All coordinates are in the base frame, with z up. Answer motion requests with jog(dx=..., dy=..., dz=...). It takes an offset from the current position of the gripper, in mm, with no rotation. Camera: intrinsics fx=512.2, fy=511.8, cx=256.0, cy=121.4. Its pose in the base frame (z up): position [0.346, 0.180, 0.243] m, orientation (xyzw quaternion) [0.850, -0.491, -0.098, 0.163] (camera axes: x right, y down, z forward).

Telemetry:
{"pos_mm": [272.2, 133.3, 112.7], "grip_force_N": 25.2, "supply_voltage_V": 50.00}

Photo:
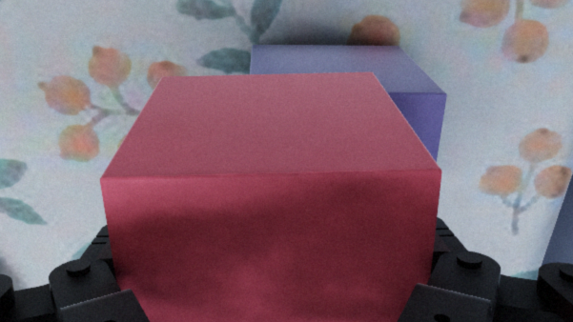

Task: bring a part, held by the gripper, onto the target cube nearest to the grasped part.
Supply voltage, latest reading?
50.00 V
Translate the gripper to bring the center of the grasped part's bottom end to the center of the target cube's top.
jog(dx=5.1, dy=-28.8, dz=-10.7)
